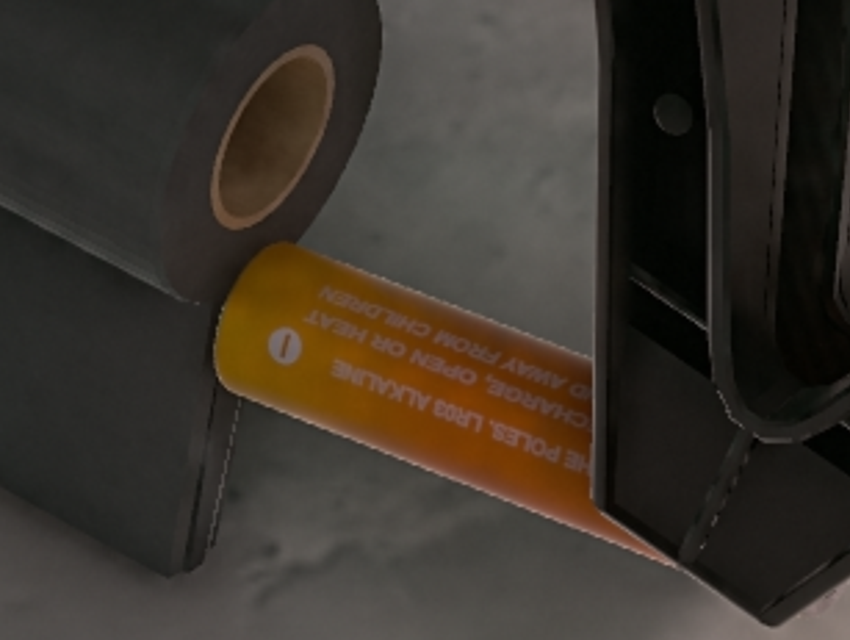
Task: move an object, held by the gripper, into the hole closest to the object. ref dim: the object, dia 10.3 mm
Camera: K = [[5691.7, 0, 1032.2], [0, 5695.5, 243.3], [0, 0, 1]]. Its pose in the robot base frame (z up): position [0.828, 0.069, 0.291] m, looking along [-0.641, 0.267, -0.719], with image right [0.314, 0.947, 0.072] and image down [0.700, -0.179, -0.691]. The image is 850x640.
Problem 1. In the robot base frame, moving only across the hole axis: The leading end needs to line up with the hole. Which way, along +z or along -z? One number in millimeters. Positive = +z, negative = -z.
12.0
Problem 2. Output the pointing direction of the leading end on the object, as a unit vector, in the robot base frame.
[-0.71, -0.70, -0.07]
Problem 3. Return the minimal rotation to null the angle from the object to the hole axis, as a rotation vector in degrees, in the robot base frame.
[-3, 3, -4]
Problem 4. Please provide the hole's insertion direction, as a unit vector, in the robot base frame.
[-0.77, -0.64, 0.00]
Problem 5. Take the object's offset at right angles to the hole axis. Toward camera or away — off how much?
7.0 mm away from the camera.
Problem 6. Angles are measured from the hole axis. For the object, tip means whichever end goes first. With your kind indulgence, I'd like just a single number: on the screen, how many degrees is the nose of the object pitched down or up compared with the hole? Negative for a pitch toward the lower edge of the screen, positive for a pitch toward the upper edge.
-6°
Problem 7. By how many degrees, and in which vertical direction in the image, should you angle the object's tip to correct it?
6° up
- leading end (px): (250, 313)
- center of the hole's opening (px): (273, 137)
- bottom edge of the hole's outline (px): (231, 216)
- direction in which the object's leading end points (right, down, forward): [-0.89, -0.32, 0.33]
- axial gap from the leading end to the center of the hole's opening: 1.0 mm
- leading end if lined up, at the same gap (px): (286, 144)
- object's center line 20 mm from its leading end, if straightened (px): (505, 448)
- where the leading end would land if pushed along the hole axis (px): (237, 306)
